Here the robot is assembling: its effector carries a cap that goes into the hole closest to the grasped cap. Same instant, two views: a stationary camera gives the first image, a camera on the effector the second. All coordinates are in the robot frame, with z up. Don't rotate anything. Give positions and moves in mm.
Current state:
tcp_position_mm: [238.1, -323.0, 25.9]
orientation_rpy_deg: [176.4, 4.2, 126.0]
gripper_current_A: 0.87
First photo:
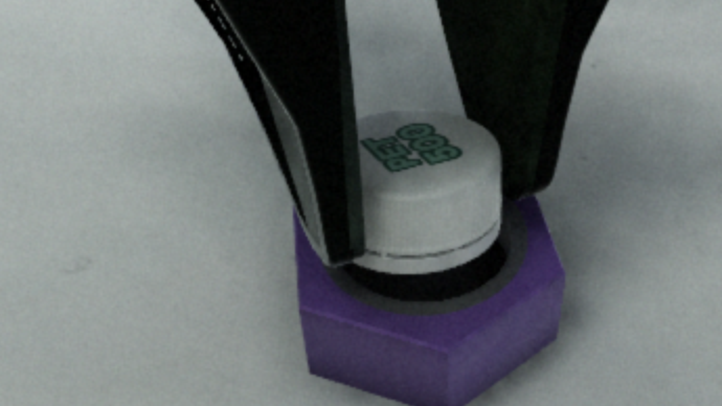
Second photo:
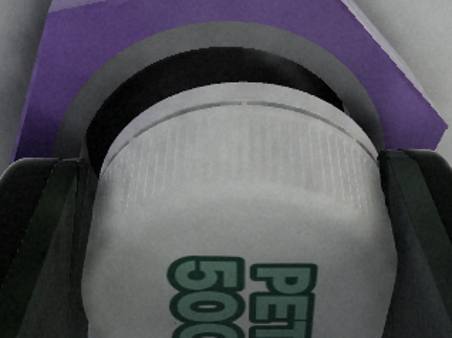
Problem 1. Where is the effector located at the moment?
[238.1, -323.0, 25.9]

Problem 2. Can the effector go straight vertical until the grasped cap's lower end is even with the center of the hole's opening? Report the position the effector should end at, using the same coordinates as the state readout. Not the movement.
[238.1, -323.0, 22.1]
